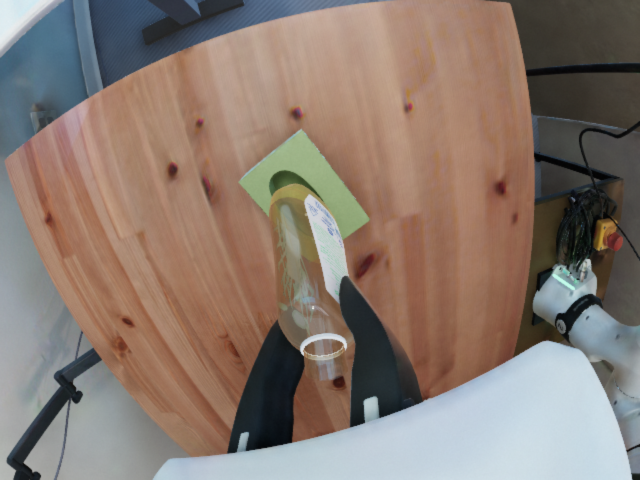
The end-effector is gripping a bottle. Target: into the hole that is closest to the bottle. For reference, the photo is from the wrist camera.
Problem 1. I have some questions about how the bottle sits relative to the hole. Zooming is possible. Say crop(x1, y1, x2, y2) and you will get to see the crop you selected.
crop(90, 60, 440, 410)
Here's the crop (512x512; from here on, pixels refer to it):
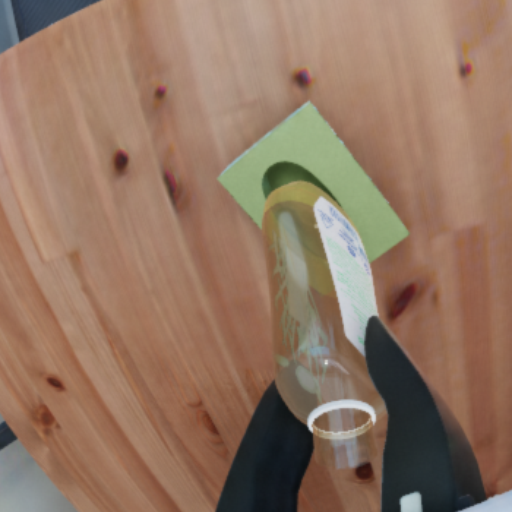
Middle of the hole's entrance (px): (309, 212)
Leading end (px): (316, 223)
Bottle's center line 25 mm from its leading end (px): (319, 249)
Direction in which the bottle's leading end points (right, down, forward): [-0.10, -0.62, 0.77]

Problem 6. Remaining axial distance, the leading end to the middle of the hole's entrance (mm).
Can't tell exactly from this far: probably 12 to 42 mm. A closer look would help.
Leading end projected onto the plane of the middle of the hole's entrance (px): (314, 209)
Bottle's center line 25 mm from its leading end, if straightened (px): (317, 238)

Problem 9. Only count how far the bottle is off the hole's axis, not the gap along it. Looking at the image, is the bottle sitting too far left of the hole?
No

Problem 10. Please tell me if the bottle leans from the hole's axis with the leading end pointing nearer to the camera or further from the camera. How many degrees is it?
15.9 degrees nearer

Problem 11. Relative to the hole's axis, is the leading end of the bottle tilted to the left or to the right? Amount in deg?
1.1 degrees left
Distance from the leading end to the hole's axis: 4 mm
